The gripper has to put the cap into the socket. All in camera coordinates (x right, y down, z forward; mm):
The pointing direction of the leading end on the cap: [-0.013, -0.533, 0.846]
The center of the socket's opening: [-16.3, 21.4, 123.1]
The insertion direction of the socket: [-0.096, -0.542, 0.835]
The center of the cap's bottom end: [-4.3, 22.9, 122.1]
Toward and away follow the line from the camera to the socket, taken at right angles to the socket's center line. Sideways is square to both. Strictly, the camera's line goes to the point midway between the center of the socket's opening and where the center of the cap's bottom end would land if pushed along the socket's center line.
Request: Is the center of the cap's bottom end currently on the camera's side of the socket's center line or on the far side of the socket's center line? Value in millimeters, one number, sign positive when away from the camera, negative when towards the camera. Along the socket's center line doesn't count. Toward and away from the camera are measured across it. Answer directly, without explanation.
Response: 0.4
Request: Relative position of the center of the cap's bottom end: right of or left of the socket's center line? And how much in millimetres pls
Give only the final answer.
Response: right, 11.8 mm
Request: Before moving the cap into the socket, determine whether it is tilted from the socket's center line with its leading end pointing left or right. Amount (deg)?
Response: right, 5°
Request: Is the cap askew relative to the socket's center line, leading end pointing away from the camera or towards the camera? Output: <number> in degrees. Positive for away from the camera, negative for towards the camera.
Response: 1
